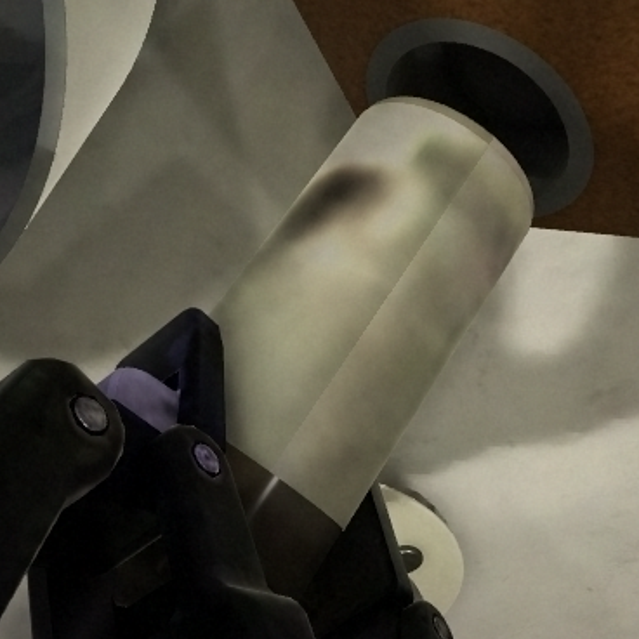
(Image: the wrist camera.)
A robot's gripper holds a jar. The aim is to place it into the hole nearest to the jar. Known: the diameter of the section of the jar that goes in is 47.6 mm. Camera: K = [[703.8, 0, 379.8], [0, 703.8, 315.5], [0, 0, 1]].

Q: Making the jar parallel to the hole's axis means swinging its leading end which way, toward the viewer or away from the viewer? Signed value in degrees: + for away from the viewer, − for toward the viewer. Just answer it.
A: 5.3

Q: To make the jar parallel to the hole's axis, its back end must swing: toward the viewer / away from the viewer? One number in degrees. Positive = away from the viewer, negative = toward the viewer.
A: -5.3

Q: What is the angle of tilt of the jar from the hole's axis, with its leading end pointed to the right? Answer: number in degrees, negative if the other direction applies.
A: 1.0

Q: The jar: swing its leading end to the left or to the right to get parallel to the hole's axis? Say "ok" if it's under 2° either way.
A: ok

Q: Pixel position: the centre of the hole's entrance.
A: (472, 129)

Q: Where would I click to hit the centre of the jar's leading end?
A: (447, 169)

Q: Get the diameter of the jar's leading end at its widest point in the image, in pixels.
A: 196

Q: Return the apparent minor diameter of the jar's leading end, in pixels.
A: 105

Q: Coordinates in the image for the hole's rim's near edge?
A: (517, 65)

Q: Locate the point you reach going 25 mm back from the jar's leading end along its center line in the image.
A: (390, 248)

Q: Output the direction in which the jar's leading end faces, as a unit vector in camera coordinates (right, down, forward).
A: [0.54, -0.78, 0.32]

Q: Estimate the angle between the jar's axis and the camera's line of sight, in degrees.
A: 58.7

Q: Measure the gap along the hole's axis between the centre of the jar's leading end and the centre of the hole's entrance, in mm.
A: 14

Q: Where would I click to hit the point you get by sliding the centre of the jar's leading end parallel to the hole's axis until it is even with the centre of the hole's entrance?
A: (474, 130)
